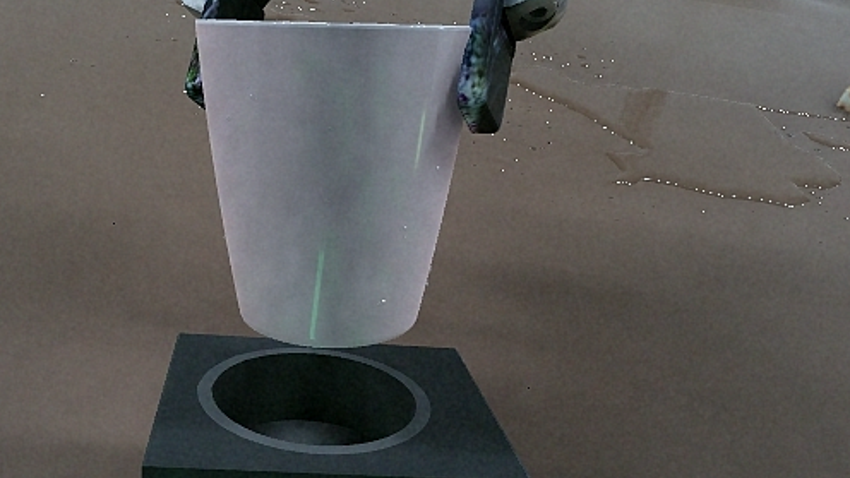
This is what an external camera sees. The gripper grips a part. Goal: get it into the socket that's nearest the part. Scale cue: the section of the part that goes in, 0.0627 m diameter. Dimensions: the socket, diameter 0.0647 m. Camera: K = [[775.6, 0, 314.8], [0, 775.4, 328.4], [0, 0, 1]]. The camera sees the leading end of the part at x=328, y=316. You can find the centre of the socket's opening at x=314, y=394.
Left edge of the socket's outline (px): x=212, y=384
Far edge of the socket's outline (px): x=318, y=353
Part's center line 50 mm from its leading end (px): x=333, y=152
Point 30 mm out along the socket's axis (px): x=322, y=304
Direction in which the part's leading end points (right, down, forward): [-0.02, 0.93, 0.37]
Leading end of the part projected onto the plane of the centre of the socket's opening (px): x=321, y=389
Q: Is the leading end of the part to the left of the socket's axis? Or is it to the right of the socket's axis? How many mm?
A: Right, 2 mm
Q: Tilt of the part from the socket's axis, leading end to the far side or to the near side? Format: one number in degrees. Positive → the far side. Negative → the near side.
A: 0
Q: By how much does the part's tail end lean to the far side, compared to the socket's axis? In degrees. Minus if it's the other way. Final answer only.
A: 0
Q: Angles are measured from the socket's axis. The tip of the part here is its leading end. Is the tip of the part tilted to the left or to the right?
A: The tip is tilted to the right.
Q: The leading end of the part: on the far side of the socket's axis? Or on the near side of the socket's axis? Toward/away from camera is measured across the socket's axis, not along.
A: Far side
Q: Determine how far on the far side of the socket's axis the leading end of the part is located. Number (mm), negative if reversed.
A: 4
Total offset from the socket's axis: 4 mm
